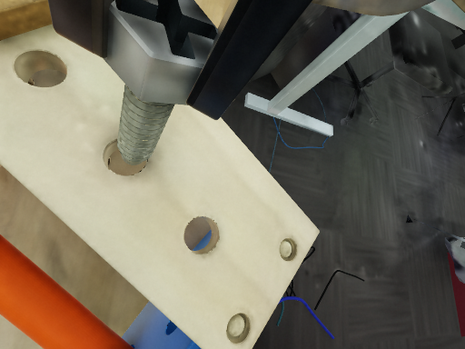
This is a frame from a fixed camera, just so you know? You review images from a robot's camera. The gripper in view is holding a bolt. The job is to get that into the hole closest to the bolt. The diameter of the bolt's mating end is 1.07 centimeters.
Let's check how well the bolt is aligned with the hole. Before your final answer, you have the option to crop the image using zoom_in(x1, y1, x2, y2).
zoom_in(80, 80, 200, 200)
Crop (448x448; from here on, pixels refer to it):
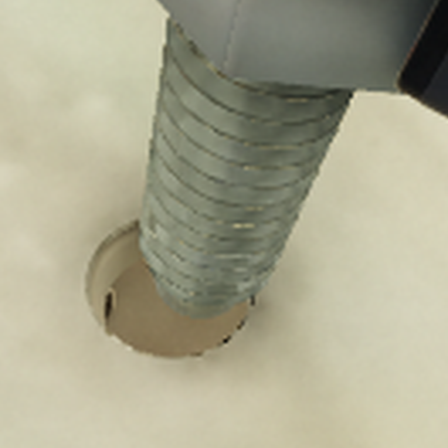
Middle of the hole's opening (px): [173, 286]
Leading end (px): [198, 285]
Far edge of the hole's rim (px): [164, 217]
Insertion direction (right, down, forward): [-0.40, 0.21, 0.89]
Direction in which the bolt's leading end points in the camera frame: [-0.50, 0.36, 0.79]
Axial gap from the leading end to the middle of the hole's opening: 3.1 mm
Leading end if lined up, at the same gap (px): [171, 276]
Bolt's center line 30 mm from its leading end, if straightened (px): [186, 141]
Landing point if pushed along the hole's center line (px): [199, 294]
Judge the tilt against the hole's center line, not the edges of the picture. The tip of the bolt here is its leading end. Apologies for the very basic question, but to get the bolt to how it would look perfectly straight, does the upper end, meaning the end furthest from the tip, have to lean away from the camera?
No
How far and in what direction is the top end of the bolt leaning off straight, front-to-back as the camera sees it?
8° away from the camera
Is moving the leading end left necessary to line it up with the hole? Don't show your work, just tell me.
Yes
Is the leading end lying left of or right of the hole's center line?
Right
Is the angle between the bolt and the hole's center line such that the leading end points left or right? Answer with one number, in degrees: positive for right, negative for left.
-9
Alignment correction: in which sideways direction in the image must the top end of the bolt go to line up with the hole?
Left
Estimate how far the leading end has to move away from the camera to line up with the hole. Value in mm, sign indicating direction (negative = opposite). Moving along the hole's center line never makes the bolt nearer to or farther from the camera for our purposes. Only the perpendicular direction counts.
1.1
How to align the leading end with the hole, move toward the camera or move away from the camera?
Away
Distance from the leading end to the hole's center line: 2.4 mm
